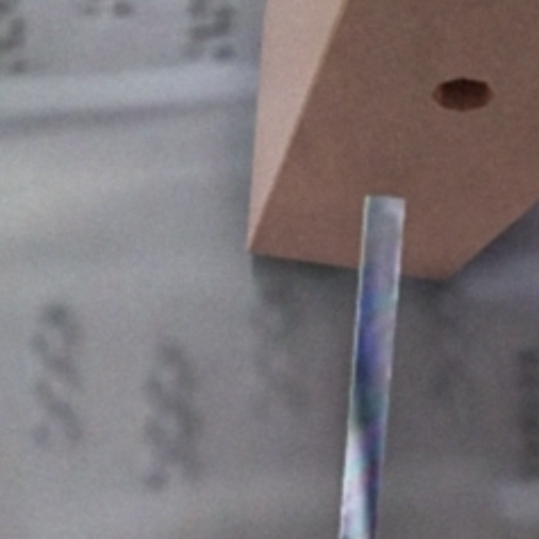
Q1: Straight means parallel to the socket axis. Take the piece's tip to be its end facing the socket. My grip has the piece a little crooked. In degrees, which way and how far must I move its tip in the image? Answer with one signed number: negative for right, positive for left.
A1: 2°
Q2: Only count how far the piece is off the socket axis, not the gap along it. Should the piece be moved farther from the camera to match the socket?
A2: No
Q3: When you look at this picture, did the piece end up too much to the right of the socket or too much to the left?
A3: left
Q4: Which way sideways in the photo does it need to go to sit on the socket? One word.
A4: right
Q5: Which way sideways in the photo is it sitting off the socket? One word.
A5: left
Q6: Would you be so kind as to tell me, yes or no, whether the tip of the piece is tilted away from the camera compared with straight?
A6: No
